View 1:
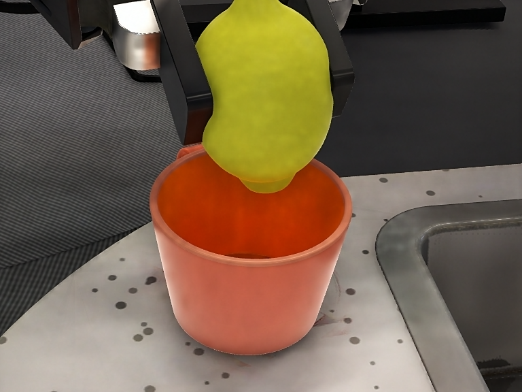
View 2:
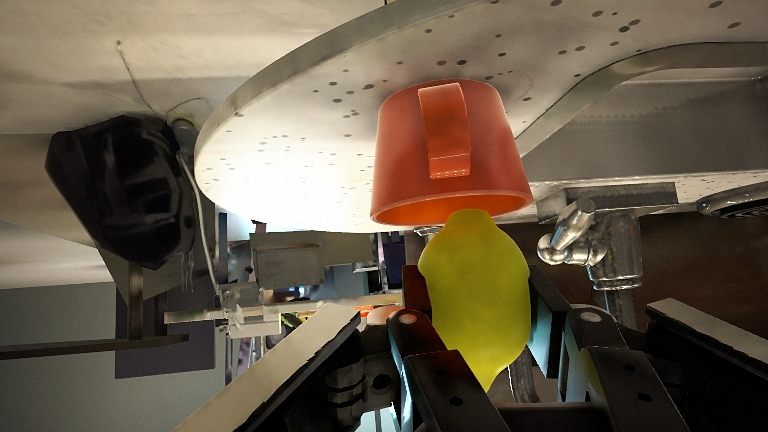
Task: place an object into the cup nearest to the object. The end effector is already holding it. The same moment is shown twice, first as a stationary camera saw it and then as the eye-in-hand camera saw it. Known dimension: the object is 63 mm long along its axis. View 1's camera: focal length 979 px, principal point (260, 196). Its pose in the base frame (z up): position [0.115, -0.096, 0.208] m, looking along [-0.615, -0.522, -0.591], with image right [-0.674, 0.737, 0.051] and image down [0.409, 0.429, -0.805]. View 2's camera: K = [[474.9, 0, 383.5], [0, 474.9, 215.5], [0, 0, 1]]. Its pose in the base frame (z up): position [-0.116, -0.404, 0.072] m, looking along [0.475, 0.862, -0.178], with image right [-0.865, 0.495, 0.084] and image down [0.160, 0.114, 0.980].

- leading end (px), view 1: (267, 185)
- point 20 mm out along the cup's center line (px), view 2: (456, 267)
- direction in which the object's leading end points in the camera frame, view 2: [0.01, -0.97, 0.26]
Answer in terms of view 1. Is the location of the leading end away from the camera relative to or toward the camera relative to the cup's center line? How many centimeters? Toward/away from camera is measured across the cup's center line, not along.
away, 0.6 cm
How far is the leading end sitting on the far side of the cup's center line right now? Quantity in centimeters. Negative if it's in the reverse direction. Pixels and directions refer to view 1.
0.6
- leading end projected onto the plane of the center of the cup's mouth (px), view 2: (469, 209)
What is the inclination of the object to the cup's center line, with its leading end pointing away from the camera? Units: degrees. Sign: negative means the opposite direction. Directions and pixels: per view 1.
-3
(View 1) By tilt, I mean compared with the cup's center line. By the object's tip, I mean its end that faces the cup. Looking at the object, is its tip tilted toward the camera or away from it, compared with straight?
toward
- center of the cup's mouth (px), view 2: (450, 212)
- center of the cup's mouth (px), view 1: (251, 197)
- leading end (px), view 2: (469, 210)
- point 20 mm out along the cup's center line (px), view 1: (254, 138)
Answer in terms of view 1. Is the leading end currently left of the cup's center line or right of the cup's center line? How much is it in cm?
right, 0.5 cm
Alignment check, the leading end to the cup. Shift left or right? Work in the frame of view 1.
left
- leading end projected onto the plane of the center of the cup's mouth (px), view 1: (267, 186)
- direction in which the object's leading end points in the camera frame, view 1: [0.06, 0.83, 0.55]
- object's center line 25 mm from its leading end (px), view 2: (472, 280)
